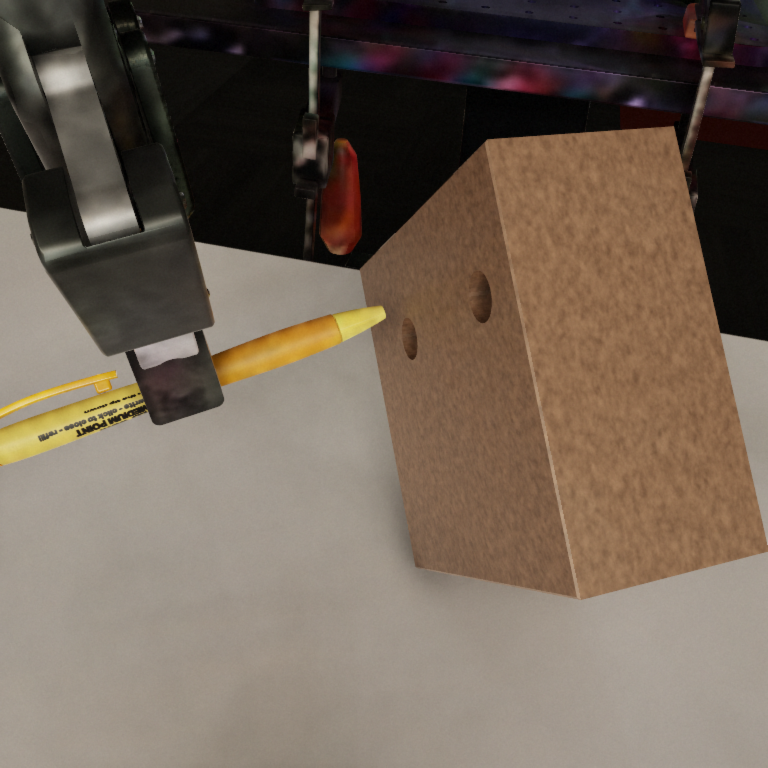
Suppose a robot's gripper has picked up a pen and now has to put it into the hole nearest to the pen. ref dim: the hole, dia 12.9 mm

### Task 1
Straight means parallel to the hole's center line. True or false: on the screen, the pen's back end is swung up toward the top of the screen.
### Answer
False

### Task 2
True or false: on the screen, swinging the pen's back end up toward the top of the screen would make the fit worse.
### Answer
False

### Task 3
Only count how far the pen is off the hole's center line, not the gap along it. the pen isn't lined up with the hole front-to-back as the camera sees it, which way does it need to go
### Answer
forward, toward the camera

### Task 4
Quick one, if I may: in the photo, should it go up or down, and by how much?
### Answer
Down, 9.3 mm

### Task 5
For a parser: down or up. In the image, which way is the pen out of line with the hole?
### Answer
up

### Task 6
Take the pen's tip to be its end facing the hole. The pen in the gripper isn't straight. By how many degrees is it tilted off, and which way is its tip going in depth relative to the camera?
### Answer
8°, tip toward the camera

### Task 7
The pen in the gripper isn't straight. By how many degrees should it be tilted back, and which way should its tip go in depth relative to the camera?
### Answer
8°, tip away from the camera
